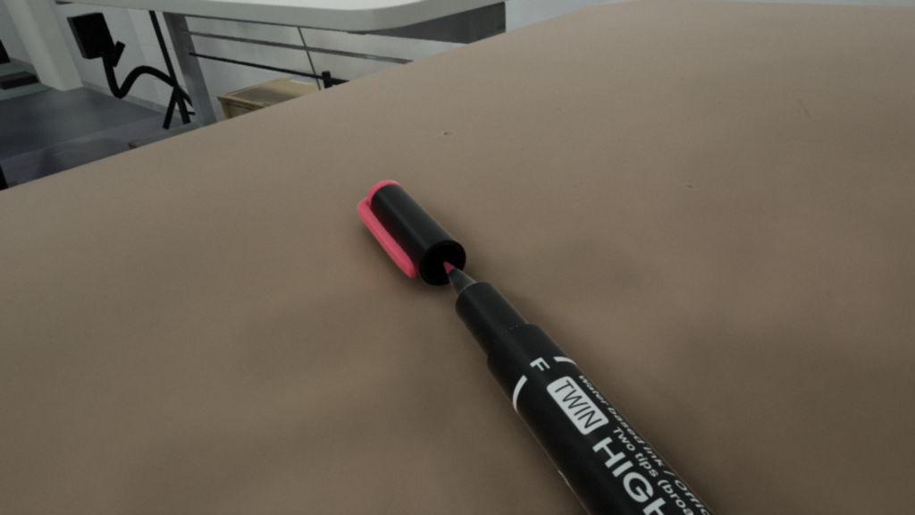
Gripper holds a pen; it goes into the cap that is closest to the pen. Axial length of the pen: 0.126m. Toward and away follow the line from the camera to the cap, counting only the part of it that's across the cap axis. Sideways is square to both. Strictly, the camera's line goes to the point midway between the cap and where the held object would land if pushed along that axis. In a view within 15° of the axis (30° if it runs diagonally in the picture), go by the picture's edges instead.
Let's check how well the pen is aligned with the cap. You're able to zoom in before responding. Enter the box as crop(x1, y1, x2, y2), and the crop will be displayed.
crop(400, 220, 560, 380)
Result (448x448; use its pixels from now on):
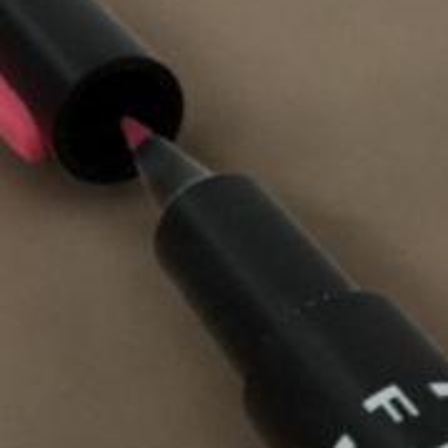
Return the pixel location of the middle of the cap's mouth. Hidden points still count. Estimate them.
[120, 122]
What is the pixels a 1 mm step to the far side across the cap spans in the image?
10.9
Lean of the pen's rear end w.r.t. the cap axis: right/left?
Left
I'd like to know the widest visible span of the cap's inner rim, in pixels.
119 px
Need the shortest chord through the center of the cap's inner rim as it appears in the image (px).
94 px
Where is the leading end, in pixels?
[125, 120]
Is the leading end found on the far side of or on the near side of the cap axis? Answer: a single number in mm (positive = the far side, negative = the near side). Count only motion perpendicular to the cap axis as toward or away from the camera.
-2
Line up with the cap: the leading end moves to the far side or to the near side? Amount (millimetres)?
Far side, 2 mm
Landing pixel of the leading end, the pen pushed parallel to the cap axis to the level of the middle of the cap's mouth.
[110, 103]
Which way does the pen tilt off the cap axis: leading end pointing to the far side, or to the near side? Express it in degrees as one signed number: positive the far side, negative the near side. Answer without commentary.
3
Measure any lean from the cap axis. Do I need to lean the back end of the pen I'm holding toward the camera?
No.
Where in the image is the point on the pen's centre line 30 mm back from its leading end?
[320, 361]
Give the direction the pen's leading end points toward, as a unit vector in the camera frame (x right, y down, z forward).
[-0.38, -0.43, 0.82]
